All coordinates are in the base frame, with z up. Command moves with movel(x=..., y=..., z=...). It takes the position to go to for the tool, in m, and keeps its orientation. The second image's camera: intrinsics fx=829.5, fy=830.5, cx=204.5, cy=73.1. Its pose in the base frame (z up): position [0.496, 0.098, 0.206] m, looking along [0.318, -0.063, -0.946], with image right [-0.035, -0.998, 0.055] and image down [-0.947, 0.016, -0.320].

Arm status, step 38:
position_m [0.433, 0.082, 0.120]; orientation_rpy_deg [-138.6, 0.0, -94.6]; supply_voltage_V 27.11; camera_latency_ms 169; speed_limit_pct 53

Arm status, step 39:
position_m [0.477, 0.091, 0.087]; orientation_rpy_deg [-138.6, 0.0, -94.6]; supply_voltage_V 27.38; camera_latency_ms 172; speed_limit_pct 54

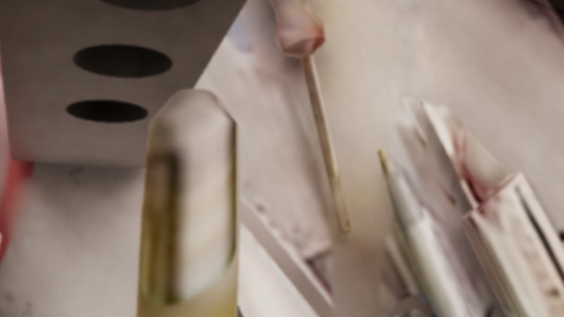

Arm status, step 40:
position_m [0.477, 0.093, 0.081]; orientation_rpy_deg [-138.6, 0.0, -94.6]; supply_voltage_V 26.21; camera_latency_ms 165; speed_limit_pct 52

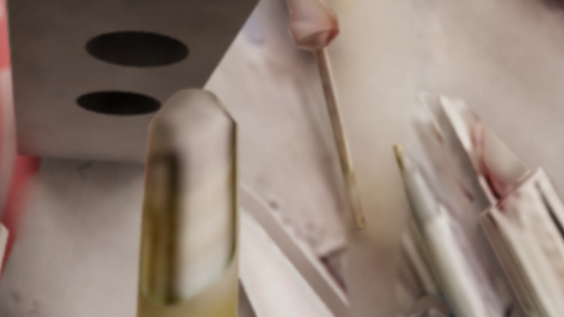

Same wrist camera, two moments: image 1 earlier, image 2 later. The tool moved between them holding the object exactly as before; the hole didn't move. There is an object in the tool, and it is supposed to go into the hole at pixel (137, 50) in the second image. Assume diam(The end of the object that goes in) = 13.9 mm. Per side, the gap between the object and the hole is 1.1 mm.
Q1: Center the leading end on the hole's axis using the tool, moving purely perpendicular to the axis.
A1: movel(x=0.478, y=0.102, z=0.081)
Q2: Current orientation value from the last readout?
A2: [-138.6, 0.0, -94.6]
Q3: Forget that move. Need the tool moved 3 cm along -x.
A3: movel(x=0.447, y=0.093, z=0.081)
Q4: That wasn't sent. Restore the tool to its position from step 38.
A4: movel(x=0.433, y=0.082, z=0.120)
